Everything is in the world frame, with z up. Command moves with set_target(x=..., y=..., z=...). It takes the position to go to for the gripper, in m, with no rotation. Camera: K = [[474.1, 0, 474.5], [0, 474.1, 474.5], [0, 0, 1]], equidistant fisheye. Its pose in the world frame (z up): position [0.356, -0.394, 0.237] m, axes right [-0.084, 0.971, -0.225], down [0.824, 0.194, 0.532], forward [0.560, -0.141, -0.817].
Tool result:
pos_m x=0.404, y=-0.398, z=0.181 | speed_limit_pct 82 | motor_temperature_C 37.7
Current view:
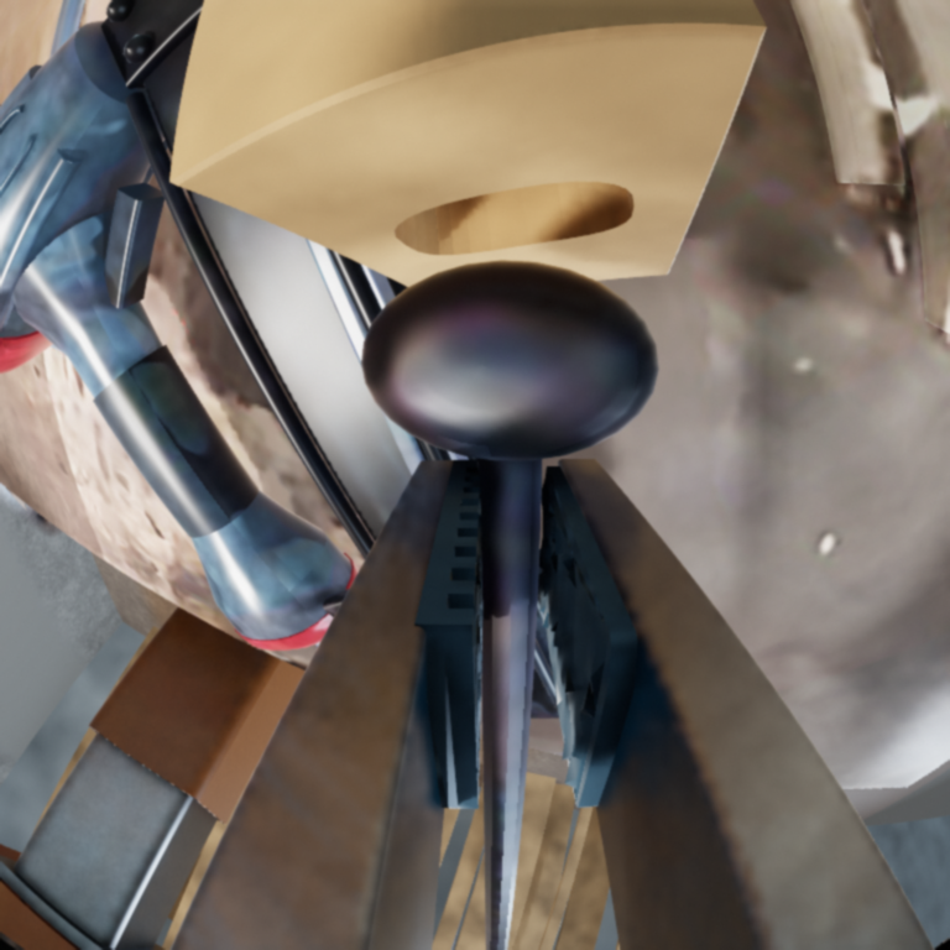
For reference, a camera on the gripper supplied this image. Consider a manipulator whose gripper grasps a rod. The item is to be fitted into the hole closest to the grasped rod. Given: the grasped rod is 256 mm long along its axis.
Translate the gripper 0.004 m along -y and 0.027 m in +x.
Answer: set_target(x=0.431, y=-0.402, z=0.181)
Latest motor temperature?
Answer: 37.7 C
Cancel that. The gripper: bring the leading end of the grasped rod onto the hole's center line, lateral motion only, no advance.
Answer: set_target(x=0.410, y=-0.397, z=0.166)
